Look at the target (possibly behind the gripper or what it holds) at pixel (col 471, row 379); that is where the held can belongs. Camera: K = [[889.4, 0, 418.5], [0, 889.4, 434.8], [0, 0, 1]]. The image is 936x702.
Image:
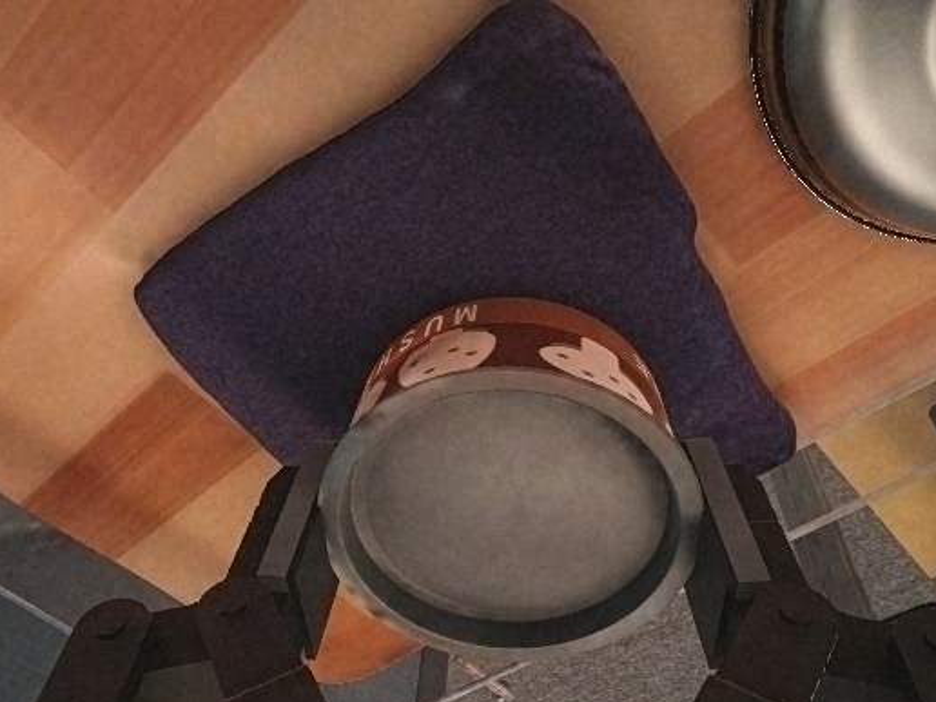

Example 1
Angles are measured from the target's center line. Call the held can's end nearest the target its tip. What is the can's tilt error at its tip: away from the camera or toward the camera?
The tip is off by 4° away from the camera.
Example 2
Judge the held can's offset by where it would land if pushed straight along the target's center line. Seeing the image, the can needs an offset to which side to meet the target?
The left
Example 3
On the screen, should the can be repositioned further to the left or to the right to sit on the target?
It should be repositioned further to the left.
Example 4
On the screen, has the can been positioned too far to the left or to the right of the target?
It has been positioned too far to the right.
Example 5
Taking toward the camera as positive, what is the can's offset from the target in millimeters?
-9.2 mm
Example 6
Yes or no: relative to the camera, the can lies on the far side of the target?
Yes
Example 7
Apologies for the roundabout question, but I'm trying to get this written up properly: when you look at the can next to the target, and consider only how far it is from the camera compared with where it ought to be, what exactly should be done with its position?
Move it closer to the camera
